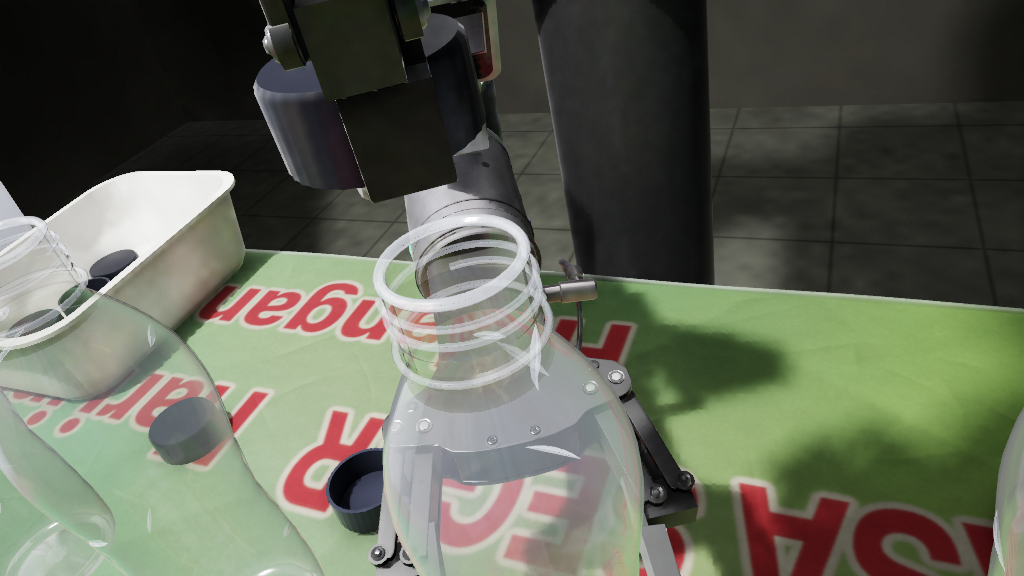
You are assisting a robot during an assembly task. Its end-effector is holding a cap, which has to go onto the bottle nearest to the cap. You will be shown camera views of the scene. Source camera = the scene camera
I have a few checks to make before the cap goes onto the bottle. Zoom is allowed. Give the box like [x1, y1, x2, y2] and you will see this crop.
[230, 70, 570, 410]
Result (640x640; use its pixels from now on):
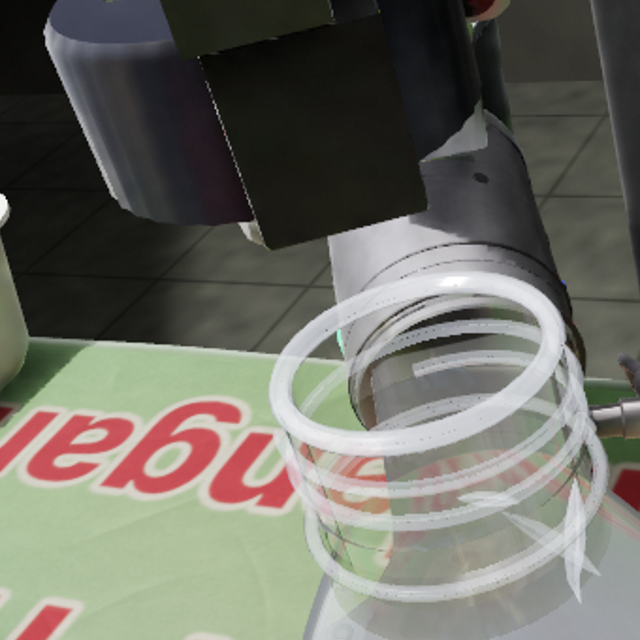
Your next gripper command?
Shift the cap 5.2 mm to the right and 10.4 mm toward the viewer. Then slide it straight on.
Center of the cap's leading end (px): (295, 127)
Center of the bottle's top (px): (413, 347)
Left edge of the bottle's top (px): (265, 391)
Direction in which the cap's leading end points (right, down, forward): [0.20, 0.78, 0.59]
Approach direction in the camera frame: [0.19, 0.79, 0.58]
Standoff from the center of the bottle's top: 23.9 mm
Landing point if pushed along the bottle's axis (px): (355, 315)
